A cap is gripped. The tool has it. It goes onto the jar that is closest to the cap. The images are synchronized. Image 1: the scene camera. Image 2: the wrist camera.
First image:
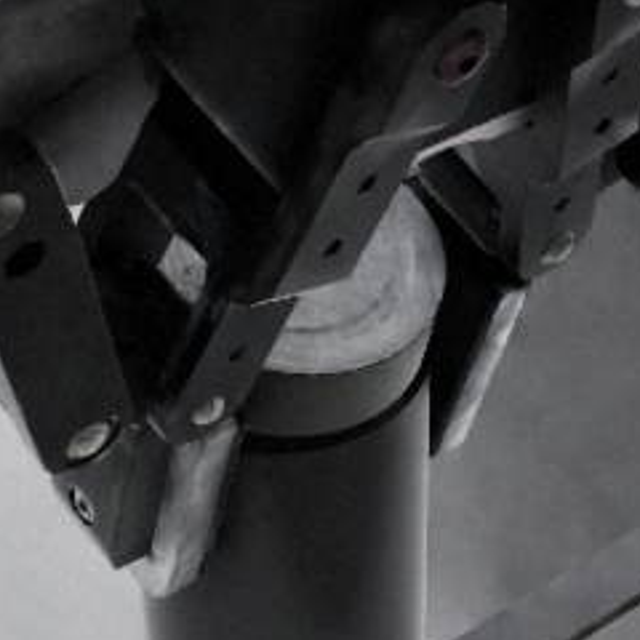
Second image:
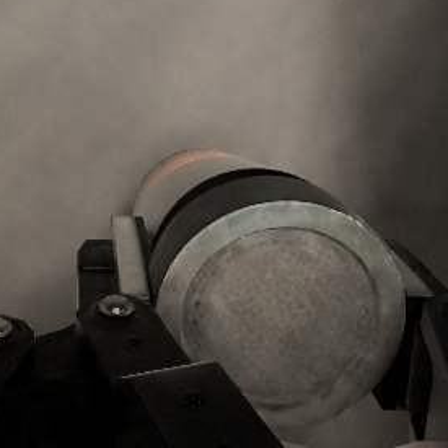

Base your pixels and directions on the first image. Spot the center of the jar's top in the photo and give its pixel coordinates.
x=274, y=350
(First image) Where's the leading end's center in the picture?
x=269, y=311
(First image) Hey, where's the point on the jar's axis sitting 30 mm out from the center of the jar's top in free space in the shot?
x=267, y=159
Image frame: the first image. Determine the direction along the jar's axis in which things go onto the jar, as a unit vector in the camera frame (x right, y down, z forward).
[0.04, 0.76, 0.65]
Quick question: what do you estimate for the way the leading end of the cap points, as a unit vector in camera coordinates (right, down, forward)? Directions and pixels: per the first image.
[-0.16, 0.63, 0.76]
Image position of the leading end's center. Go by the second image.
x=261, y=285
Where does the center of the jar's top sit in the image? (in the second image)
x=256, y=277
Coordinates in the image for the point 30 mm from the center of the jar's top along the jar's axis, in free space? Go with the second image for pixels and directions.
x=294, y=320
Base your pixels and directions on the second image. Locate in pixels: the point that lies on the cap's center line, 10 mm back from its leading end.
x=276, y=313
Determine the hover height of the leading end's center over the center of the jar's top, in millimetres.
7 mm
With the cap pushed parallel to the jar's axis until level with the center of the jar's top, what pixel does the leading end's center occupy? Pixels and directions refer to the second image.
x=254, y=277
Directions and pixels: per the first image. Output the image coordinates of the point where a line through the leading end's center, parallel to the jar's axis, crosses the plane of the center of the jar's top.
x=271, y=351
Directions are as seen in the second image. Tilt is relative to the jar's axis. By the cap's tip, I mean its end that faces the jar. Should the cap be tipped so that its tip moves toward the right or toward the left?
Its tip should move toward the right.
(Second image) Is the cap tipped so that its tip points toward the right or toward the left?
Its tip points toward the left.
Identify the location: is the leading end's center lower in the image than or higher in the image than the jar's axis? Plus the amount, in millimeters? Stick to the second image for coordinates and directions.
0 mm
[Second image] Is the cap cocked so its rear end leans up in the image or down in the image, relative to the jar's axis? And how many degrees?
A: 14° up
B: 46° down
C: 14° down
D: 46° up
C
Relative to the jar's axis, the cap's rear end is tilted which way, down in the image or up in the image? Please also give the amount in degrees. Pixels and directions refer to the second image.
down, 14°
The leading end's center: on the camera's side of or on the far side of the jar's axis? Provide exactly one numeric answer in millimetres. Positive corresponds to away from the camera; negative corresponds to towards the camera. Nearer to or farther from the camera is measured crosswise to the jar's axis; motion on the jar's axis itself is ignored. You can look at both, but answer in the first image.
0
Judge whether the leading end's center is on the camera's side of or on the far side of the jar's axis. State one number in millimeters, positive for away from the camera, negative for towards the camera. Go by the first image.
0
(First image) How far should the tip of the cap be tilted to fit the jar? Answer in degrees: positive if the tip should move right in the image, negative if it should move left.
+11°
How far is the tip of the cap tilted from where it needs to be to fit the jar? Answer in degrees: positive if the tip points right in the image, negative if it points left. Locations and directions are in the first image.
-11°
